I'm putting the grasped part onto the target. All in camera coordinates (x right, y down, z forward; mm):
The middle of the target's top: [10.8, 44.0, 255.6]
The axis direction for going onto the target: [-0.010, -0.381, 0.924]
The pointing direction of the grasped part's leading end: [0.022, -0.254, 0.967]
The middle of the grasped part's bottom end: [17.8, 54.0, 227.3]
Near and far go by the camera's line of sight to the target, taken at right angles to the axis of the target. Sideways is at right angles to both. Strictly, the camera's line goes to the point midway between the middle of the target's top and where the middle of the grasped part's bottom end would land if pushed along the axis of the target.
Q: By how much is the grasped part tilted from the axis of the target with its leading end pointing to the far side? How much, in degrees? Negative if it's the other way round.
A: 8
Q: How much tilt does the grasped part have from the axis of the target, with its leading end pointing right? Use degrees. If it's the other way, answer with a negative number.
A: 1
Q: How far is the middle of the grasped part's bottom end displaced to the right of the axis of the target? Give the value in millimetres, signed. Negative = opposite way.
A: 7
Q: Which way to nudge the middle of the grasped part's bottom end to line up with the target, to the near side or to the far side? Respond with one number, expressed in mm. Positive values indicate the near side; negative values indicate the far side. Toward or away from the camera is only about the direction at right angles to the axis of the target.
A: -1
